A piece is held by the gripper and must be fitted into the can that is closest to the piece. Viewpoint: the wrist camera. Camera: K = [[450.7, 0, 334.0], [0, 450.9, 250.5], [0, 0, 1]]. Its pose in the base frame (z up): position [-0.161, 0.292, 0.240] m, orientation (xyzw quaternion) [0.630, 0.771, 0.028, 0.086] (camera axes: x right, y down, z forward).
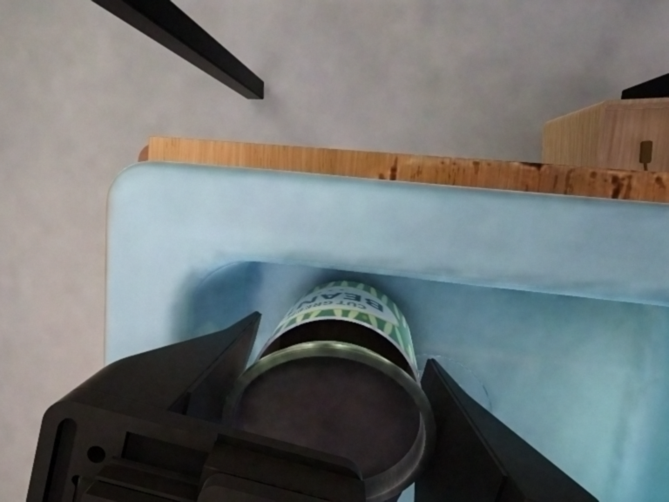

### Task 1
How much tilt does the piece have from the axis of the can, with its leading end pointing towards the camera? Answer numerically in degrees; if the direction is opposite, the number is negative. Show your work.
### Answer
Leading end at (329, 413)
10 mm back along its center line: (327, 438)
If it were straight, that would be at (326, 430)
The difference has a component of 7.6 px away from the camera
At about 3.03 px/mm, that's 7.6 / 3.03 = 2.5 mm
Its tail end leans asin(2.5 / 10) = 14° that way, so its leading end points towards the camera
Answer: +14
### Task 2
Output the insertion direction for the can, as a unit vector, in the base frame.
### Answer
[0.00, 0.00, -1.00]
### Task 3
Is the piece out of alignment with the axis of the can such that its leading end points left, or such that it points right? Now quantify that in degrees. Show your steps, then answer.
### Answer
Leading end at (329, 413)
10 mm back along its center line: (327, 438)
If it were straight, that would be at (326, 430)
The difference has a component of 2.5 px right
At about 3.31 px/mm, that's 2.5 / 3.31 = 0.8 mm
Its tail end leans asin(0.8 / 10) = 5° that way, so its leading end points left
Answer: 5 degrees left
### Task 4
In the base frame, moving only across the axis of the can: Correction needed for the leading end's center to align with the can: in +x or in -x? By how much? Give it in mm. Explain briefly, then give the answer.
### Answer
Move right ≈ 0.2 mm, along [0.00, 1.00, 0.00]
Move away from the camera ≈ 1.1 mm, along [1.00, 0.00, 0.00]
x: 0.2 × 0.0 + 1.1 × 1.0 = 1.1 mm
Answer: 1.1 mm +x
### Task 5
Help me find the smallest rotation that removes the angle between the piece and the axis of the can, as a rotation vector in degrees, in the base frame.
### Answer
[4, -14, 0]
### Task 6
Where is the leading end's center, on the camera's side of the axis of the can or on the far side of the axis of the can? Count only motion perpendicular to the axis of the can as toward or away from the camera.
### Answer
Camera's side
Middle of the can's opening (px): (333, 401)
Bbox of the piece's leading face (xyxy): [242, 339, 419, 477]
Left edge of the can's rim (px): (250, 382)
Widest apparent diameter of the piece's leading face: 177 px
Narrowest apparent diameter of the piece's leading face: 136 px
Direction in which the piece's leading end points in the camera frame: [0.07, -0.40, 0.91]
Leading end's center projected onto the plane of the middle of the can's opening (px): (333, 398)
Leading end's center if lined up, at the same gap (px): (329, 417)
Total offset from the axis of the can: 1.1 mm
